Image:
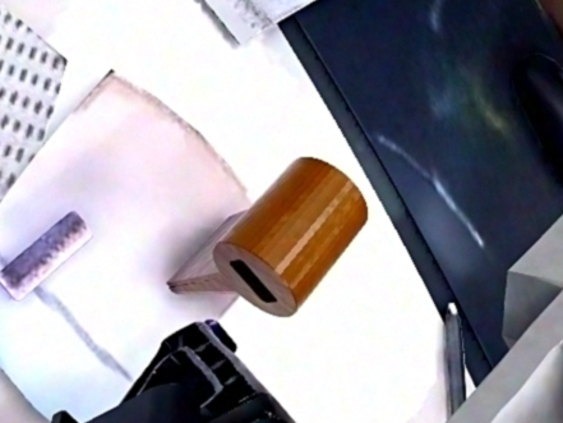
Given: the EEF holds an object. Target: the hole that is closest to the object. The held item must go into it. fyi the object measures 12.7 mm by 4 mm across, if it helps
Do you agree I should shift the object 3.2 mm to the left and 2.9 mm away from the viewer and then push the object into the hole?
No. Roll the object 8 degrees anticlockwise, as seen from its rear end. Then make that move, and guide it straight in.
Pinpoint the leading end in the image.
(224, 331)
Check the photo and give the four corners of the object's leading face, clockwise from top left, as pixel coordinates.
(207, 315), (215, 317), (240, 347), (232, 345)
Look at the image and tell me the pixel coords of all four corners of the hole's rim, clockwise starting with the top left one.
(227, 261), (241, 259), (279, 301), (263, 302)
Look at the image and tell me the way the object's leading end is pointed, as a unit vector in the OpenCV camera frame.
[0.62, -0.62, 0.47]
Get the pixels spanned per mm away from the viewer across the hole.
1.3
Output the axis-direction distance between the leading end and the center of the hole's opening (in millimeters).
18.7 mm
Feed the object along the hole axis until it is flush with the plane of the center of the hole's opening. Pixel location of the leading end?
(263, 285)
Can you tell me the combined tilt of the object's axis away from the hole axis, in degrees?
0 degrees
